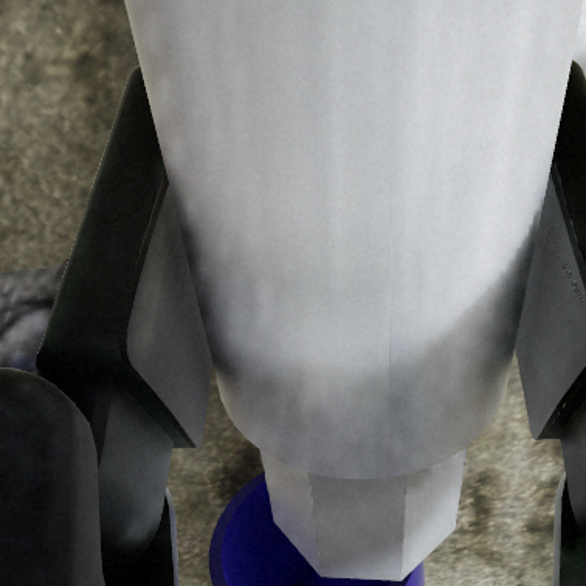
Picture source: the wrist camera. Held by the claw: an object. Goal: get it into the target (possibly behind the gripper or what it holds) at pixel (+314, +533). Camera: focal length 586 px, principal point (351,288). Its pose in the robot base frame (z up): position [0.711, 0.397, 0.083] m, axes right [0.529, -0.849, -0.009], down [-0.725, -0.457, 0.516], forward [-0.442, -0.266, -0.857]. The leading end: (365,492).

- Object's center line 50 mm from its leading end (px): (359,237)
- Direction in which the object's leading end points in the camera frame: [0.03, 0.79, 0.62]
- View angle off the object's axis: 33 deg
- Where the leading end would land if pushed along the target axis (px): (369,521)
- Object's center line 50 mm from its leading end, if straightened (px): (323,215)
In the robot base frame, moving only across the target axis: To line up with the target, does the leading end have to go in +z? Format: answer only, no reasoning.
Yes
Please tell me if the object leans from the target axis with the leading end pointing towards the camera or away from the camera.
Away
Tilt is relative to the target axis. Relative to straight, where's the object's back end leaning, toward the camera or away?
It's leaning toward the camera.
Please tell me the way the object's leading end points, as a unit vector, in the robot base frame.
[-0.83, -0.55, -0.12]
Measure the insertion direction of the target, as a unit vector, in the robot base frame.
[-0.78, -0.62, 0.00]
